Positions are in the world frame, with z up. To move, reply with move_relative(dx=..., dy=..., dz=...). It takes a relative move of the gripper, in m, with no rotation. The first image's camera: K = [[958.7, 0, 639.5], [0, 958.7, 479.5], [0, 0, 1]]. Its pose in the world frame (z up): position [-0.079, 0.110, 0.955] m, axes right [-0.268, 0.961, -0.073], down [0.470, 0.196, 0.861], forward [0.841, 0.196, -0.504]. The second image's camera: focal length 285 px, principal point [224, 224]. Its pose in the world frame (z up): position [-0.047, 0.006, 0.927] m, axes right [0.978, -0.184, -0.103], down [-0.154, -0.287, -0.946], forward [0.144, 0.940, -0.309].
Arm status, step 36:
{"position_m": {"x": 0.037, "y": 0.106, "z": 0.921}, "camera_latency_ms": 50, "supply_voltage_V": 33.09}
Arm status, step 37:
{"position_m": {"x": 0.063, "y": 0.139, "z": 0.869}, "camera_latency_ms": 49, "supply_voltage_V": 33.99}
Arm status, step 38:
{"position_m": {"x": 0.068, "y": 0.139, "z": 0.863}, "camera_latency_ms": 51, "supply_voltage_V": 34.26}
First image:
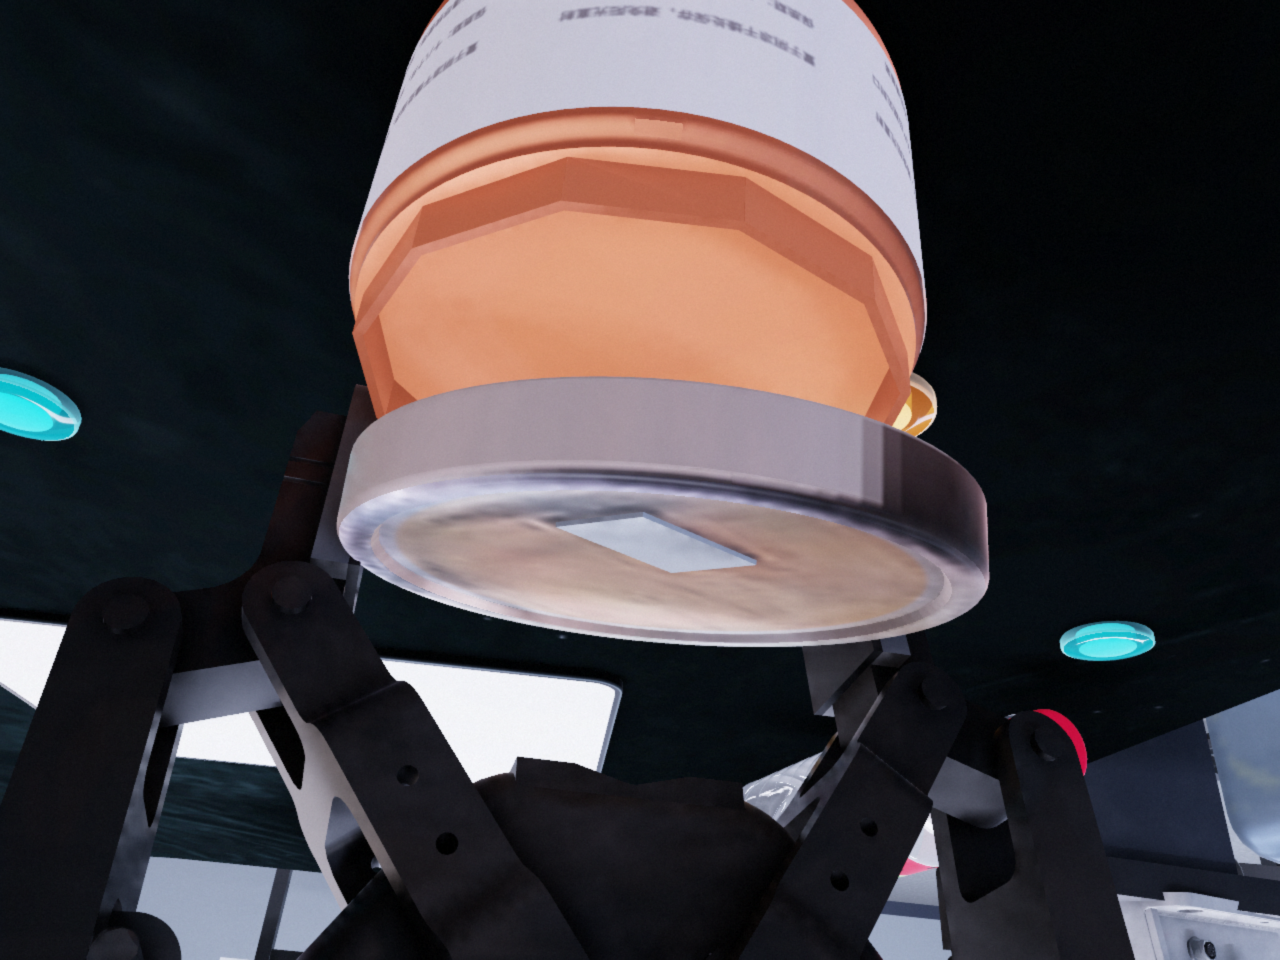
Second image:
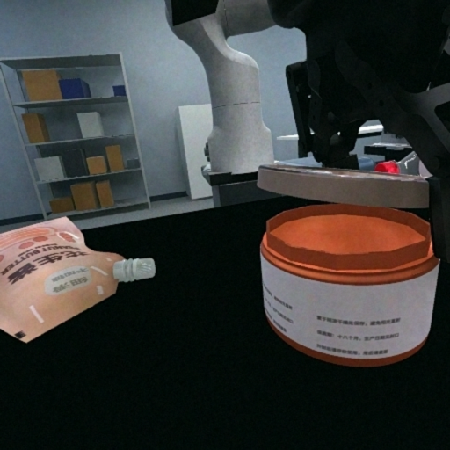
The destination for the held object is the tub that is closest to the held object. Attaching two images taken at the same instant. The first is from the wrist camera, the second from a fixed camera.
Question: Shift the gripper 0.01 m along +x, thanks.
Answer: move_relative(dx=0.010, dy=0.000, dz=0.000)
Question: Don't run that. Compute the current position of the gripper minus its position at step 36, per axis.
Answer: {"x": 0.031, "y": 0.033, "z": -0.058}
